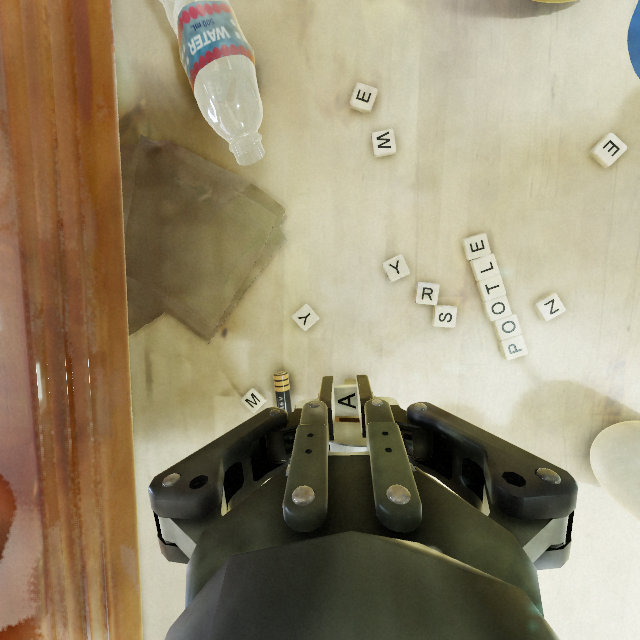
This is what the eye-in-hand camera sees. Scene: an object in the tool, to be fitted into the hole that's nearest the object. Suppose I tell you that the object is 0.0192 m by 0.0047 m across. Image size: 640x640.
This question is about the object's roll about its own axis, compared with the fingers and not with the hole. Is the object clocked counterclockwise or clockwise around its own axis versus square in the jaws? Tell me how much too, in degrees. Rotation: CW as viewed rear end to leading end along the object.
1 deg counterclockwise
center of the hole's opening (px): (354, 420)
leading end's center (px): (346, 414)
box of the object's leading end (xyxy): [331, 412, 362, 416]
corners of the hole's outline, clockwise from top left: (339, 417), (370, 418), (371, 422), (339, 421)
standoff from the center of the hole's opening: 3 mm
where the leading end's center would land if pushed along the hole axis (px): (346, 420)
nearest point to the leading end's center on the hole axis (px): (354, 414)
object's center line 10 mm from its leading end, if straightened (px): (346, 399)
